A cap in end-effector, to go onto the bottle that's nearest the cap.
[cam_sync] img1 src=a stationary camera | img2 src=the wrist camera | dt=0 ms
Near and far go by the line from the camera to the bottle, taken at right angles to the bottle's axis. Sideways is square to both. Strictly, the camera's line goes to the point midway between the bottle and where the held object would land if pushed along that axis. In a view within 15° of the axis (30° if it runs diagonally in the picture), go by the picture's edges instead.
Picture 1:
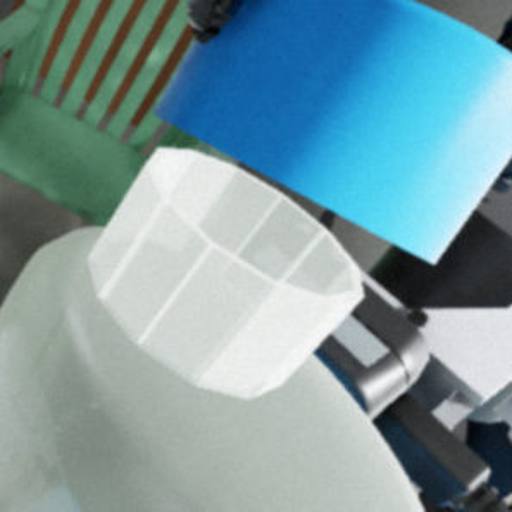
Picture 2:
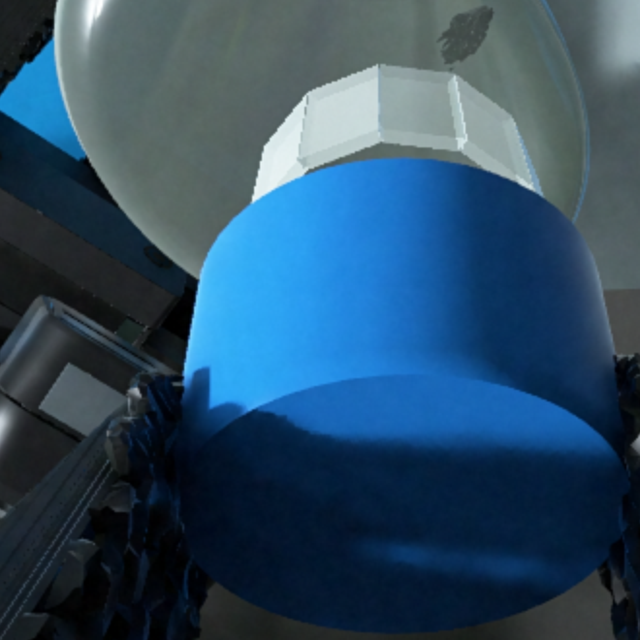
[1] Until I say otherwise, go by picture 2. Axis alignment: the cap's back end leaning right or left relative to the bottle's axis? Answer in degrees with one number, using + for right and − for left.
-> -1
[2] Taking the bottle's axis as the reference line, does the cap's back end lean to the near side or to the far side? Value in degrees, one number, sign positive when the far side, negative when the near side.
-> 17
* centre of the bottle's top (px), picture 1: [252, 215]
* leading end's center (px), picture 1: [280, 182]
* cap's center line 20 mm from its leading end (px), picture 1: [367, 45]
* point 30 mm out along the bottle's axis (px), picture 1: [403, 17]
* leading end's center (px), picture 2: [400, 308]
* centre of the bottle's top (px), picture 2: [400, 277]
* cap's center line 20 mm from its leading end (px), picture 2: [404, 502]
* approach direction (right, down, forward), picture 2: [-0.03, -0.32, 0.95]
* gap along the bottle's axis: 6.2 mm
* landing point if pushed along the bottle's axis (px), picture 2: [398, 274]
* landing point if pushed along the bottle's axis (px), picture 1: [253, 217]
